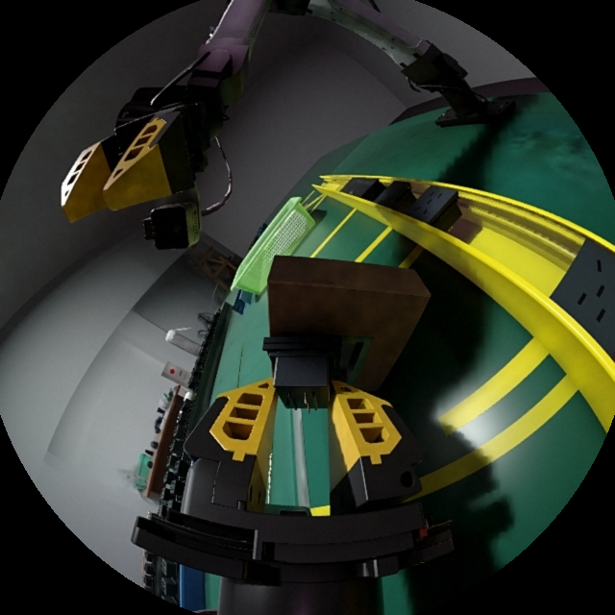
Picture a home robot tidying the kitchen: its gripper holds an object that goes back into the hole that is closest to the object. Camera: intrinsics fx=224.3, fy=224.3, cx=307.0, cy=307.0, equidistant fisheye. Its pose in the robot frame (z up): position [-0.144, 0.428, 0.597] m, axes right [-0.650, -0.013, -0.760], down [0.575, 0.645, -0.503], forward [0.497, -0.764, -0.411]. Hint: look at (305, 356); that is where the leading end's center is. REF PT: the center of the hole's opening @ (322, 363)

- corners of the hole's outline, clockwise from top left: (290, 338), (364, 342), (347, 382), (288, 379)
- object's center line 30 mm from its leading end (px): (304, 402)
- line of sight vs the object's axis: 60 degrees
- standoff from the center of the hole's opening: 3.9 mm
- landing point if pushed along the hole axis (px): (305, 352)
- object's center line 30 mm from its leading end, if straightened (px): (304, 400)
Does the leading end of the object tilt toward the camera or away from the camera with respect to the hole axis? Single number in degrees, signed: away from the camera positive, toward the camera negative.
-7
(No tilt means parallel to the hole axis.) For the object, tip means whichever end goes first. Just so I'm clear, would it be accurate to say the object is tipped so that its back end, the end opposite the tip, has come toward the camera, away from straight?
No
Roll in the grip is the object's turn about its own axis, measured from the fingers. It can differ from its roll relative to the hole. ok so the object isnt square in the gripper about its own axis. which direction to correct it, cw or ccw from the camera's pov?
cw
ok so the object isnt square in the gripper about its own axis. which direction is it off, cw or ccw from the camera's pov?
ccw
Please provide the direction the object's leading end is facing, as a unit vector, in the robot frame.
[-0.10, -0.99, 0.06]
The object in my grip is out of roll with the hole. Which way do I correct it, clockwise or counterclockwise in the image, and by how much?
Clockwise, by 10°.
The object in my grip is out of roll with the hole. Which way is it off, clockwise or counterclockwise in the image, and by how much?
Counterclockwise, by 10°.
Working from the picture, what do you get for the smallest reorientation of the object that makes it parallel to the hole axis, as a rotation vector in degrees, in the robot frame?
[4, 0, 6]
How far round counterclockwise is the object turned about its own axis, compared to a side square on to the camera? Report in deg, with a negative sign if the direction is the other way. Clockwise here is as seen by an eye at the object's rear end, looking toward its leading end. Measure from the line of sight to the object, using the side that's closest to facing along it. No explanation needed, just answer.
7
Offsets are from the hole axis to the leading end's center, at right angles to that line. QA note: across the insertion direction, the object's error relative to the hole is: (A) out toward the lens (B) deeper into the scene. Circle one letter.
A
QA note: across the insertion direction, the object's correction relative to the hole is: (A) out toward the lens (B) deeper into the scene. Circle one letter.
B
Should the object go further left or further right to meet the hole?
right
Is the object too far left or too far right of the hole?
left
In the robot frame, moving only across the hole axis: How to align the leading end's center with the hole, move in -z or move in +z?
-z
